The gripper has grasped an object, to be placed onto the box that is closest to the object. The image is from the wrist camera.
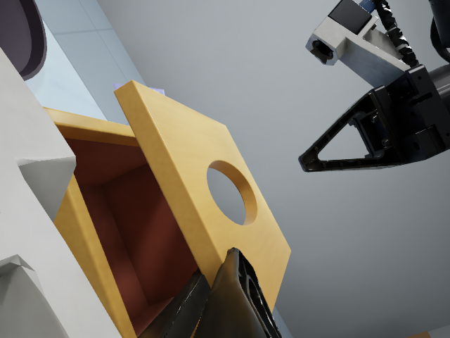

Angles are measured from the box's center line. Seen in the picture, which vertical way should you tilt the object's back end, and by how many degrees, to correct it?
Down, 4°
